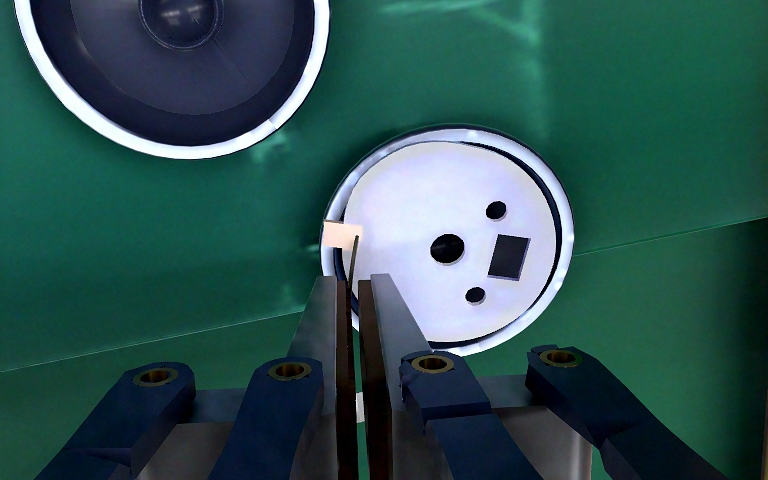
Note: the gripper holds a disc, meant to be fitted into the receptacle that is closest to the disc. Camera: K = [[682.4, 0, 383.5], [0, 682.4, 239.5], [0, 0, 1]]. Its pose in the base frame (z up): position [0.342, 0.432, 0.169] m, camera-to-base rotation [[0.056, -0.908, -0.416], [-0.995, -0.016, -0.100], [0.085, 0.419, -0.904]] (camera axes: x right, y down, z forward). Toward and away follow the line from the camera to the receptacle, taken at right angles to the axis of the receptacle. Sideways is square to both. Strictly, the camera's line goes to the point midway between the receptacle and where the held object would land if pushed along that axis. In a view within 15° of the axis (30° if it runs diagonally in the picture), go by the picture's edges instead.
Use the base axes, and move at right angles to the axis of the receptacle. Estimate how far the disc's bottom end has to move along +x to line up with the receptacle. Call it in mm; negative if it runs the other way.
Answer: -2.9

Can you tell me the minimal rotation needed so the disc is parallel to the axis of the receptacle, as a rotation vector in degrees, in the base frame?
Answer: [1, -1, 0]

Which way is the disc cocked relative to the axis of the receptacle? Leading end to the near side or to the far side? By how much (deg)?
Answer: Far side, 1°

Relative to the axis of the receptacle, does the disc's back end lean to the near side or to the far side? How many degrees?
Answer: Near side, 1°

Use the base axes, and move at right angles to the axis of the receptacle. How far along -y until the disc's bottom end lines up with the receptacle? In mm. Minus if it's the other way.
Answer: +3.5

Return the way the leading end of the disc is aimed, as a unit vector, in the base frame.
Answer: [-0.02, -0.01, -1.00]

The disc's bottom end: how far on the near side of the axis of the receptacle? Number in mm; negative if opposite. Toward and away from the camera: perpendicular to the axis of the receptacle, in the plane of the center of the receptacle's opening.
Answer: +4.1

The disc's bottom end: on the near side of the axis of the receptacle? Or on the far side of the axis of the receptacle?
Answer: Near side
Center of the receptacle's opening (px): (448, 252)
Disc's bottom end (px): (438, 247)
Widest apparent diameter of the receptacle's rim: 229 px
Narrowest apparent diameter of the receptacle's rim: 202 px
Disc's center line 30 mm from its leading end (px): (459, 306)
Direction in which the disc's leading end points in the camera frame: [-0.07, -0.41, 0.91]
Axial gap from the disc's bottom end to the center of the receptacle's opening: 3.6 mm
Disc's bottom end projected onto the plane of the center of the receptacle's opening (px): (436, 241)
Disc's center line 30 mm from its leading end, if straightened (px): (460, 308)
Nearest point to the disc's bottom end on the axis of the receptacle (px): (451, 258)
